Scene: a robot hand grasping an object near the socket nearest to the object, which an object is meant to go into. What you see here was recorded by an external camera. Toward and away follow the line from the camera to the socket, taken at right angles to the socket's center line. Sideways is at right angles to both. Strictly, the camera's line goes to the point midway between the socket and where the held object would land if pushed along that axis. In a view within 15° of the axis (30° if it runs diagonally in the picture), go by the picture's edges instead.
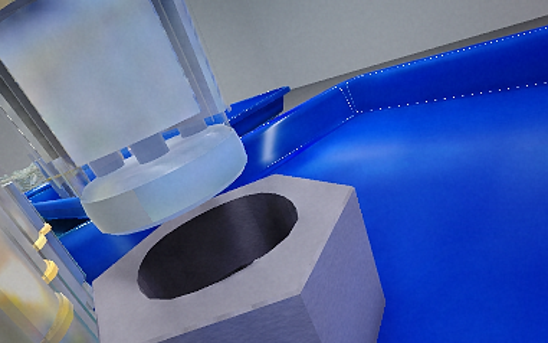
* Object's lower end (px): (177,192)
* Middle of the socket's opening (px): (216,235)
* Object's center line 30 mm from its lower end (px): (99,55)
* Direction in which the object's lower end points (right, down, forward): [0.35, 0.82, 0.46]
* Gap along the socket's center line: 13.7 mm
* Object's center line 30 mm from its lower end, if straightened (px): (100,54)
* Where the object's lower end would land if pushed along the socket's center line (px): (204,239)
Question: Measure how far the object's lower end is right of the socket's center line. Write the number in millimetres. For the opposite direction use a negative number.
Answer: -3.0
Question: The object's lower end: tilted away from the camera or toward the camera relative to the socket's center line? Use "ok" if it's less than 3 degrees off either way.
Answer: ok
